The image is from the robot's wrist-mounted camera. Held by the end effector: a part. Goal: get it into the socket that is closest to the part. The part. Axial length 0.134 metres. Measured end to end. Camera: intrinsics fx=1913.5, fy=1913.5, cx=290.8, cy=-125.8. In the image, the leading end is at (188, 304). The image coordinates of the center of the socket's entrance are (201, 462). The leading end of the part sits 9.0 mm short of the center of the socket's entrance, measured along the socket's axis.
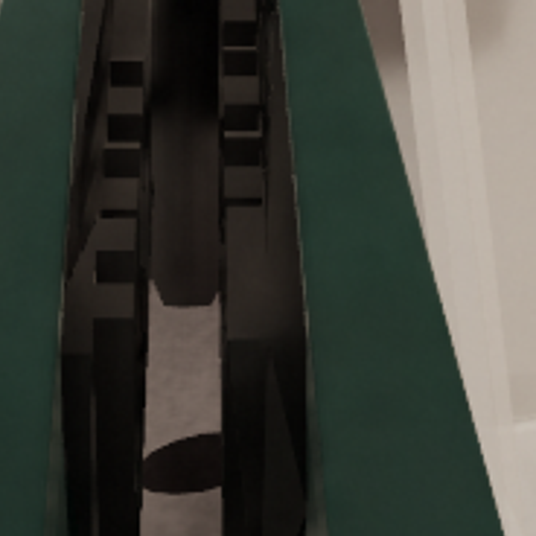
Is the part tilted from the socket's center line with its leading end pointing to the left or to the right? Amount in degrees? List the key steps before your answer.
Leading end at (188, 304)
20 mm back along its center line: (186, 66)
If it were straight, that would be at (147, 88)
The difference has a component of 42.3 px to the right
At about 13.55 px/mm, that's 42.3 / 13.55 = 3.1 mm
Its back end leans asin(3.1 / 20) = 9° that way, so its leading end points to the left
=> Left, 9 degrees
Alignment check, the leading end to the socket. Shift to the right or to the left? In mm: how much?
Left, 1.2 mm
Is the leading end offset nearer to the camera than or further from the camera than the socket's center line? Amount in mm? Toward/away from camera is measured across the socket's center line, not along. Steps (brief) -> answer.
Leading end at (188, 304), socket at (201, 462)
Gap along the axis ≈ 9.0 mm
Pushed straight in, it lands at (204, 393)
Its miss has a component of 66.3 px further from the camera
Scale that way ≈ 8.76 px/mm
Offset = 66.3 / 8.76 = 7.6 mm
=> Further, 7.6 mm
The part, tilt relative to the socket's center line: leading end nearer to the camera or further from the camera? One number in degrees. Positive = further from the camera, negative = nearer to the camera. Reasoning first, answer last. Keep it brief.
If it were straight, the part would be seen about 52° from end-on
It's seen about 60° from end-on
Its back end leans 60 - 52 = 8° further from the camera, so its leading end points nearer to the camera
=> -8
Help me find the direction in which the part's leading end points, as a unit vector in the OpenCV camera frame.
[-0.01, 0.96, 0.29]
